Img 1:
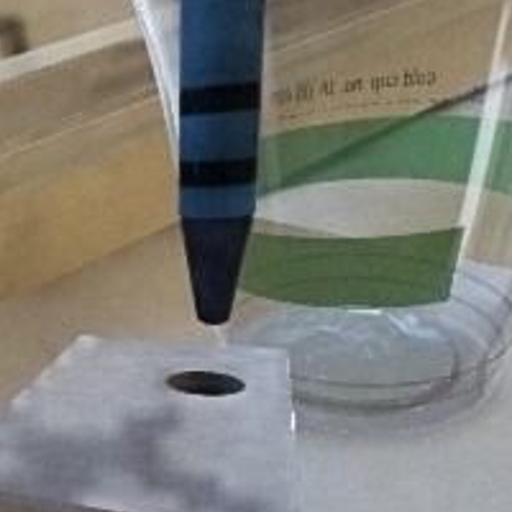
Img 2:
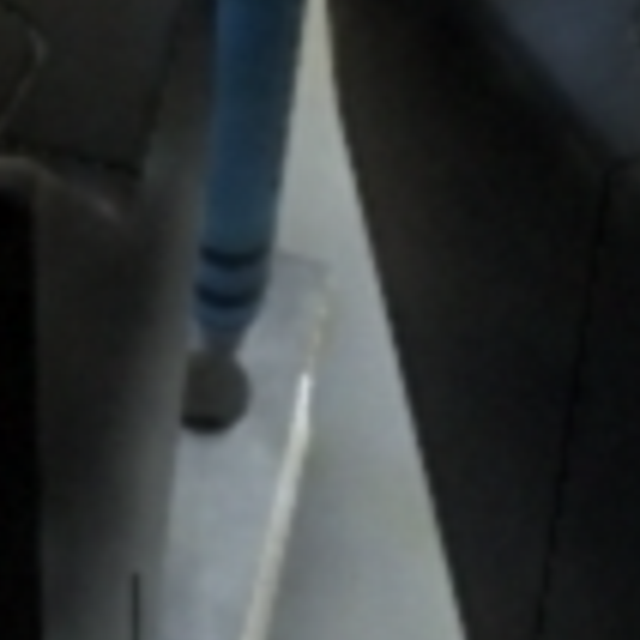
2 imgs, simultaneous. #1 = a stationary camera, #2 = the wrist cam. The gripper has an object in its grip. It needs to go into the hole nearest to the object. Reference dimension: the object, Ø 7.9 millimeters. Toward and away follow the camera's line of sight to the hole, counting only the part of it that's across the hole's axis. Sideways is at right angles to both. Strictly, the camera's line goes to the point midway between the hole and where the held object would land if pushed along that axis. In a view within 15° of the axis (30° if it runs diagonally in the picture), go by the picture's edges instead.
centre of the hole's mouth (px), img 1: (204, 382)
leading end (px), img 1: (213, 321)
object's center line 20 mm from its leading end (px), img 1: (218, 141)
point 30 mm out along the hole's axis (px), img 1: (214, 113)
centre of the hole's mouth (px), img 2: (206, 390)
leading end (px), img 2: (220, 346)
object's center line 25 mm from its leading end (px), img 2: (232, 213)
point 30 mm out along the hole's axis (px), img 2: (228, 214)
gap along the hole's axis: 0.72 cm
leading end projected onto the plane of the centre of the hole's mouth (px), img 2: (215, 384)
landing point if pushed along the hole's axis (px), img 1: (210, 381)

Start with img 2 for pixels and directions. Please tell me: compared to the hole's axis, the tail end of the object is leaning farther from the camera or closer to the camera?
closer

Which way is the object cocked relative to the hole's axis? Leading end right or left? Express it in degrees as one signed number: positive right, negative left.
1

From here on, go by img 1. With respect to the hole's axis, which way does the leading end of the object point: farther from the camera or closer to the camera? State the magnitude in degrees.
5° farther

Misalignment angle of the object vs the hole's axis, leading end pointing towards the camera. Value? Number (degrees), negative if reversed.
-5
